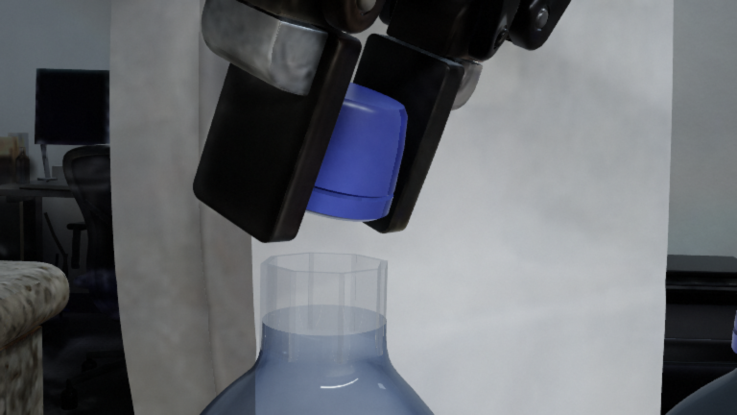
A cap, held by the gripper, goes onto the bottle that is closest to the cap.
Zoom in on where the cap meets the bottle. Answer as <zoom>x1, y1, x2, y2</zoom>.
<zoom>180, 80, 430, 330</zoom>
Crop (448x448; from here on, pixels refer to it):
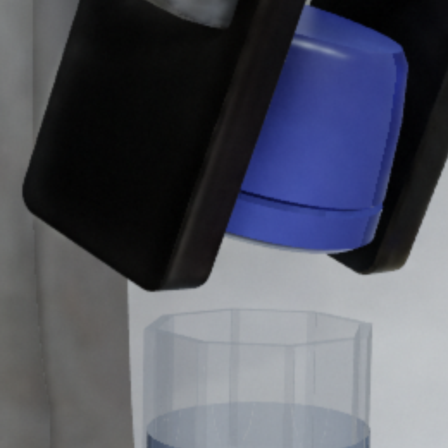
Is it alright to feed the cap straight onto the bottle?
Not yet. Tilt the cap's top 15 deg left and 11 deg away from the camera, pivoting on its leading end. Shift the cap 3.3 mm right. Then push it straight on.
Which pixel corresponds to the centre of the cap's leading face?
x=234, y=201
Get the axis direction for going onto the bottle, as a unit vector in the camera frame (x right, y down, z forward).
[-0.03, 1.00, 0.09]
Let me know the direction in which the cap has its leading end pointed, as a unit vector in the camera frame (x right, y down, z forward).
[-0.29, 0.92, 0.26]
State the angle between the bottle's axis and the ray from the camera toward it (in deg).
81 deg
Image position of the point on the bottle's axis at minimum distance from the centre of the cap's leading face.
x=264, y=201
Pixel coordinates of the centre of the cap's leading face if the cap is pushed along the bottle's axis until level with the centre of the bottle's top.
x=231, y=326
